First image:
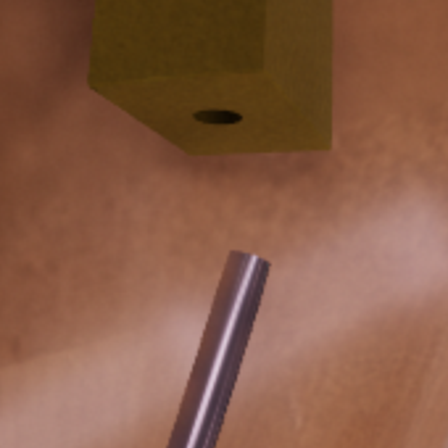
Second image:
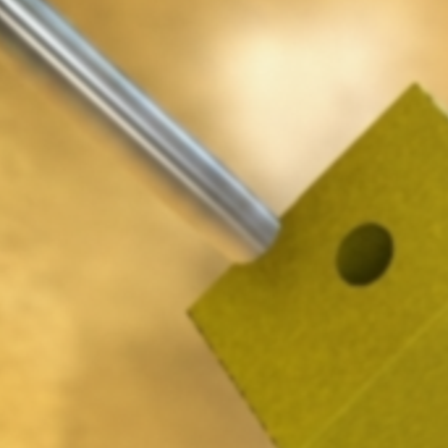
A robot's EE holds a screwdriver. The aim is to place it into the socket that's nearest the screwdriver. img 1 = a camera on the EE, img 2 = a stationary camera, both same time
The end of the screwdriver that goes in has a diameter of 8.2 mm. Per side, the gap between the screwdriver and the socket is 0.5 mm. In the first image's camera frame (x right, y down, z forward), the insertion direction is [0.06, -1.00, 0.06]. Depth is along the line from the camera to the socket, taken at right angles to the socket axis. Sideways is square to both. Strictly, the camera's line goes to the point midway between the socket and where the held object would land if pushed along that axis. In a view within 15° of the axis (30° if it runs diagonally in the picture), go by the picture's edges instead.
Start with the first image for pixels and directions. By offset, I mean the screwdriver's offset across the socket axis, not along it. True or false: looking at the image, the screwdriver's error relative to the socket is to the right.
True

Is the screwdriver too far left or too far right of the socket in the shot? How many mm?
Right, 7.2 mm

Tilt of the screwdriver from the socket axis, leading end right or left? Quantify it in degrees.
14 degrees right

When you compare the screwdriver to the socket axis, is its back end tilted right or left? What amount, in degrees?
14 degrees left

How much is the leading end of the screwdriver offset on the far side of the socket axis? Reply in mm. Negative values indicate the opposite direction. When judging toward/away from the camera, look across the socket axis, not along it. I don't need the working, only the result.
1.7

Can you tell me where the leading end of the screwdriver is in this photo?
(250, 257)

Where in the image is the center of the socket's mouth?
(217, 117)

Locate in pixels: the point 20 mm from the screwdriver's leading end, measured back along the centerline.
(217, 363)

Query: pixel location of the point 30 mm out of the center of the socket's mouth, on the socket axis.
(208, 278)

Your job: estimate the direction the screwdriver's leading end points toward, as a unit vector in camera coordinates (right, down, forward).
[0.30, -0.95, 0.05]

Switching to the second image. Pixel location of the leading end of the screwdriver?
(253, 237)

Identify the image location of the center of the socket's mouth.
(364, 254)

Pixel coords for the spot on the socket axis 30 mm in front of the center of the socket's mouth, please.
(232, 168)

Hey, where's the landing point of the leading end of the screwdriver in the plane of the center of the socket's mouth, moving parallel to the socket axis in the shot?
(366, 305)

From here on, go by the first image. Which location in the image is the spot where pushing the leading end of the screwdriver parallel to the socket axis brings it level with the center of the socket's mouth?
(256, 121)
